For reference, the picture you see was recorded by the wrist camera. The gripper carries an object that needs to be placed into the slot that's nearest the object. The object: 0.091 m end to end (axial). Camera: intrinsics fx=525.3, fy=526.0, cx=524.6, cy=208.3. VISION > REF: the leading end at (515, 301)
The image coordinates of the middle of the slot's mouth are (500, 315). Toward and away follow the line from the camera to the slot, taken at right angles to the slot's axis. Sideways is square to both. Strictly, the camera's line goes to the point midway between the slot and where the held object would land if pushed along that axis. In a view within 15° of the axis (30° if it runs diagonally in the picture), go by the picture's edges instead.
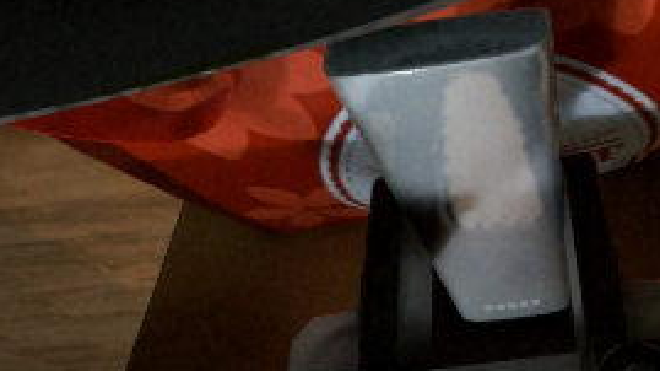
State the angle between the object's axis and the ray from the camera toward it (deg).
22.8 deg
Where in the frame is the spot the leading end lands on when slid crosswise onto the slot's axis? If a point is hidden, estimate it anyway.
(494, 302)
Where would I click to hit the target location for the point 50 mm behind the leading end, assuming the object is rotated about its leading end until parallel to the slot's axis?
(482, 204)
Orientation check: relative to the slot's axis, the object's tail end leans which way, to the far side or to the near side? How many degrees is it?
near side, 0.9 deg
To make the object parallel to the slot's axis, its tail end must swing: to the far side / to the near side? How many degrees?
far side, 0.9 deg
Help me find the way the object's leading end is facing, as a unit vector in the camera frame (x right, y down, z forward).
[0.10, 0.53, 0.84]
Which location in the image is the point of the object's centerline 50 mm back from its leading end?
(486, 206)
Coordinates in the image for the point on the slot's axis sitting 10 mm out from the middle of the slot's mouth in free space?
(494, 302)
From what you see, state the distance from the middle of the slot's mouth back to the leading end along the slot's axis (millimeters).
10.2 mm
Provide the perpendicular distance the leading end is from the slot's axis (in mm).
5.8 mm
